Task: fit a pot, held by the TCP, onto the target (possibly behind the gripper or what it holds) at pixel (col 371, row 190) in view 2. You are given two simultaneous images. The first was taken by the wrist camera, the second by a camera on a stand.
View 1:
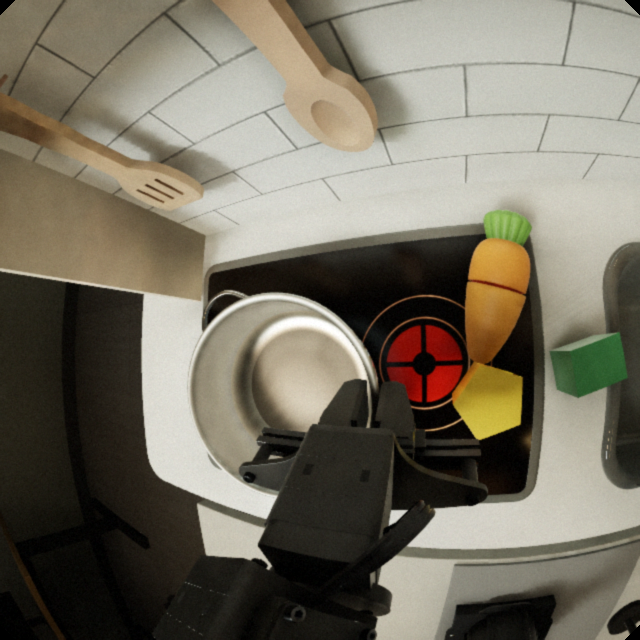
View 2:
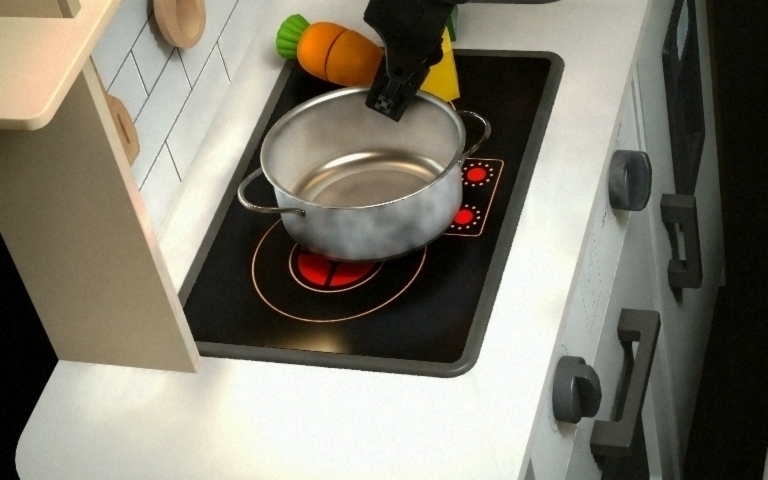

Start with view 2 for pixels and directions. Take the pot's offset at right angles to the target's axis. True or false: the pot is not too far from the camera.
True
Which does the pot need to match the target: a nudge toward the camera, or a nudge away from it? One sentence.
It needs a nudge away from the camera.
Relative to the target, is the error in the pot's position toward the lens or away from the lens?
Toward the lens
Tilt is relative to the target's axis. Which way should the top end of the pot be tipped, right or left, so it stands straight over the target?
It should be tipped left.
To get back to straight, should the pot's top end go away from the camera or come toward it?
Toward
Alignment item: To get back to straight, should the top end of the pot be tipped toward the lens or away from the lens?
The top end should be tipped 5° toward the lens.
